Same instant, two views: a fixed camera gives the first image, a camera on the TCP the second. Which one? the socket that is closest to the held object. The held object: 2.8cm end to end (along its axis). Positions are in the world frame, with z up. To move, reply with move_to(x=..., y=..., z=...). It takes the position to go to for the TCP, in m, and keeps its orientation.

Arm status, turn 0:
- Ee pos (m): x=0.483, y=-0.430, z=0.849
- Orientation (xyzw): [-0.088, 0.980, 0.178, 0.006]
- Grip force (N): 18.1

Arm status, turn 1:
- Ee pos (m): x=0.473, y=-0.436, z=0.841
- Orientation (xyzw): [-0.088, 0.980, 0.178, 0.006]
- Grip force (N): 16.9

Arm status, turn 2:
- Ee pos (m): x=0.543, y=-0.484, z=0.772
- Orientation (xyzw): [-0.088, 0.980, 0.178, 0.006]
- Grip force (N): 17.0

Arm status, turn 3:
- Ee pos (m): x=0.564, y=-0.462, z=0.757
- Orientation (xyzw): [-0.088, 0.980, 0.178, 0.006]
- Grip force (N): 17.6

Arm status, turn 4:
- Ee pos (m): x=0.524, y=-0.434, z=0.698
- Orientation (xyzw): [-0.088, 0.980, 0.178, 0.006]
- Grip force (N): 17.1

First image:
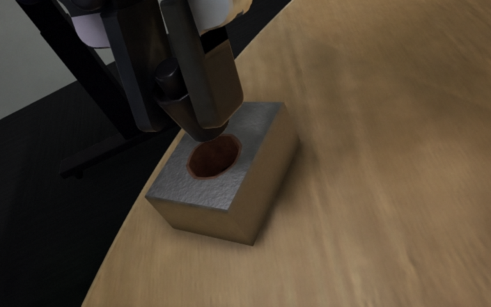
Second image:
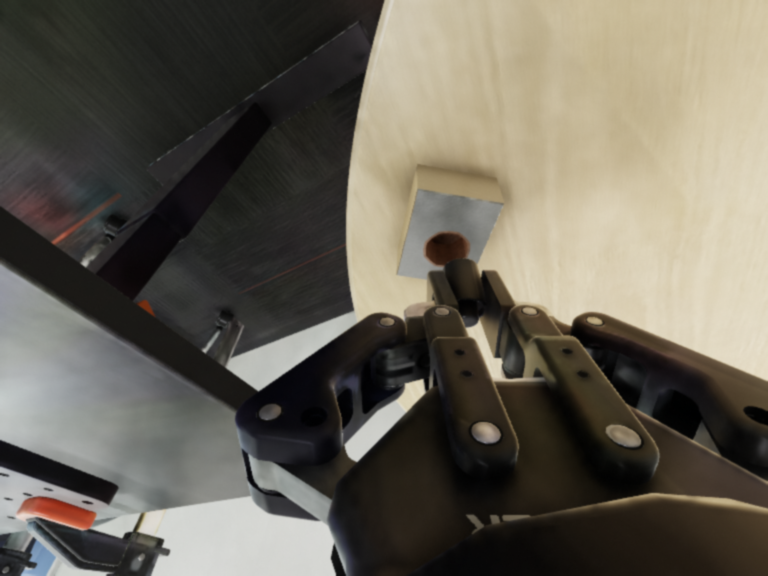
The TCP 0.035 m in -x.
move_to(x=0.489, y=-0.434, z=0.698)
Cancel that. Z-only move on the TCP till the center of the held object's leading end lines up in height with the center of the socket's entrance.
move_to(x=0.524, y=-0.434, z=0.683)
